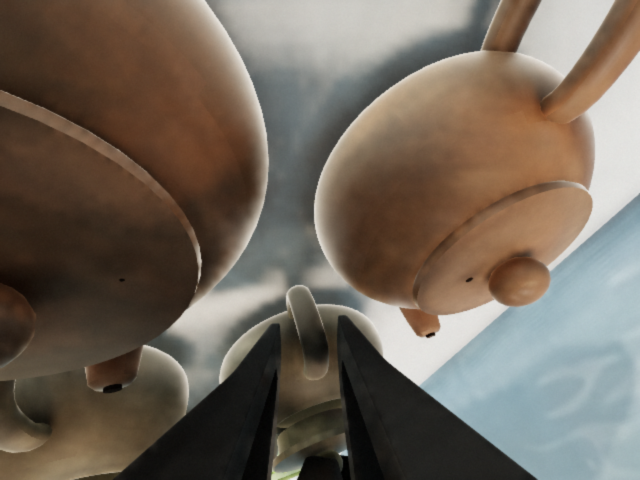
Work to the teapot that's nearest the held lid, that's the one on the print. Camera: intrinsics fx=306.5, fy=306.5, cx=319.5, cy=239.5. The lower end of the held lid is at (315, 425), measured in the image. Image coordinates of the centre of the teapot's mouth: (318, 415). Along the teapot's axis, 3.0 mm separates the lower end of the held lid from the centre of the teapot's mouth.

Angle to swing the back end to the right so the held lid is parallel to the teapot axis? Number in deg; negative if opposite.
-1

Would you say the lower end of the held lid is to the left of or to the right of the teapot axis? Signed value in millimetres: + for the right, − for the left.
-2

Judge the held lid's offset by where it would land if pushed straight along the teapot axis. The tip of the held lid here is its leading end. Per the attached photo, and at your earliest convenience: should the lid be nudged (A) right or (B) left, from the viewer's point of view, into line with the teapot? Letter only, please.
A

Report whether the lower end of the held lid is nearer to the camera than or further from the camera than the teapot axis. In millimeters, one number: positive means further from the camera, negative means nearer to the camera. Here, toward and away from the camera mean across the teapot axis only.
1
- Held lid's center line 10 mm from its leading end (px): (322, 450)
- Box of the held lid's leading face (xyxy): [276, 407, 352, 442]
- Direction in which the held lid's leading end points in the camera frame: [-0.32, -0.68, 0.66]
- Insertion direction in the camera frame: [-0.30, -0.70, 0.65]
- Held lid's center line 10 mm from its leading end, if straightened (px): (322, 450)
